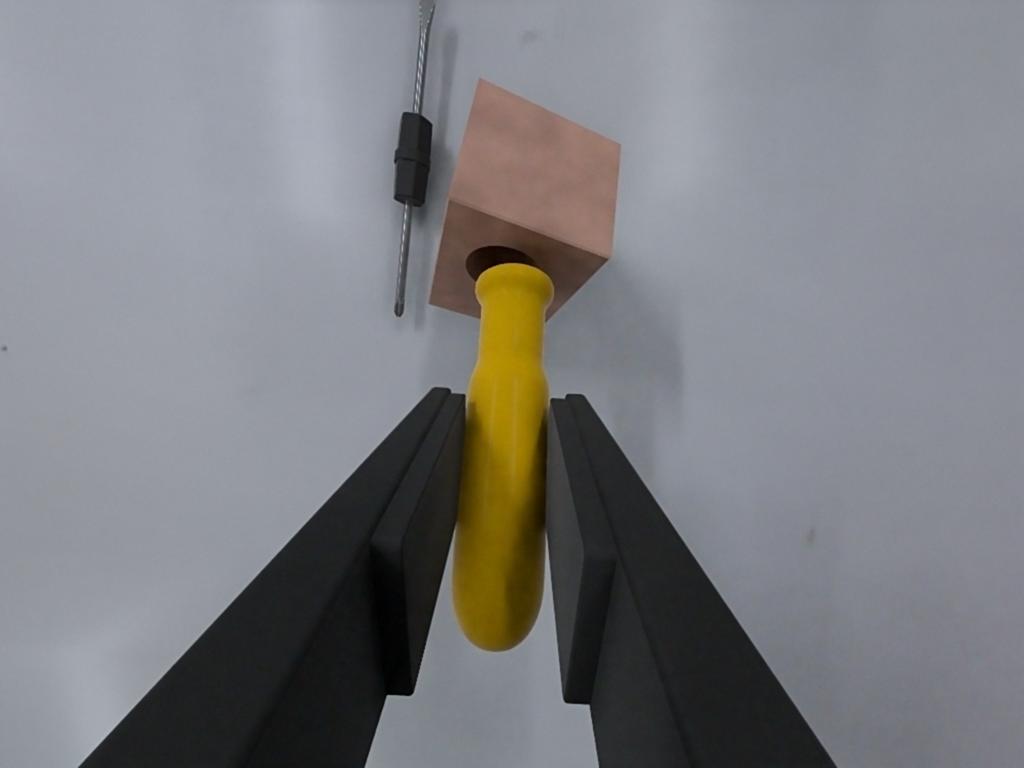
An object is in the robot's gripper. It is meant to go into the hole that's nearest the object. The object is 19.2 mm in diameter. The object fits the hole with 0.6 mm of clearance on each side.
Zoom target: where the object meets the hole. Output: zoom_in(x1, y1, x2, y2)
zoom_in(310, 80, 820, 590)
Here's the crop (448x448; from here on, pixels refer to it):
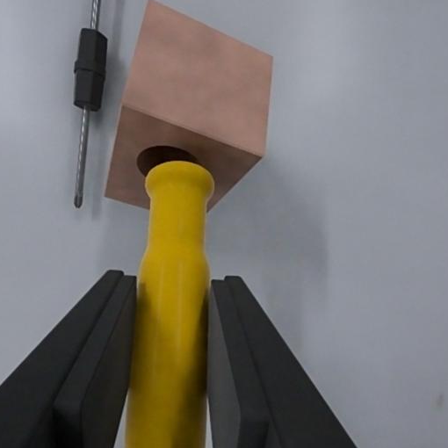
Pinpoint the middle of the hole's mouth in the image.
[169, 168]
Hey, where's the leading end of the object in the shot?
[180, 179]
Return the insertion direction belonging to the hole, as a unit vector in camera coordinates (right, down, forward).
[0.15, -0.94, 0.29]
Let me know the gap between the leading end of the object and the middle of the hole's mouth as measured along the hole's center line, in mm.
6.1 mm
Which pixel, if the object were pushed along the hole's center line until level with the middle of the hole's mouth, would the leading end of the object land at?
[183, 161]
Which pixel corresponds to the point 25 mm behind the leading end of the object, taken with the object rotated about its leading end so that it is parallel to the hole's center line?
[165, 263]
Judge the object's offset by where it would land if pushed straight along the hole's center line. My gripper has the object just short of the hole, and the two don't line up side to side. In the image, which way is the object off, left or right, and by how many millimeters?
Right, 3.5 mm
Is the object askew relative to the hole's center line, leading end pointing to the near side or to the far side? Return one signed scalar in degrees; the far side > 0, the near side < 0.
+1
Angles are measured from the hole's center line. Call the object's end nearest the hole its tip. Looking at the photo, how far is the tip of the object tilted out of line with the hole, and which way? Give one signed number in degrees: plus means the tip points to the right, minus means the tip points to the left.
-6°
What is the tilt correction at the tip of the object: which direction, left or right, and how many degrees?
Right, 6°
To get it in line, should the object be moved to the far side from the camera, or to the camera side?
To the far side from the camera, 4.6 mm.
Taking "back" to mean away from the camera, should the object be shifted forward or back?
back
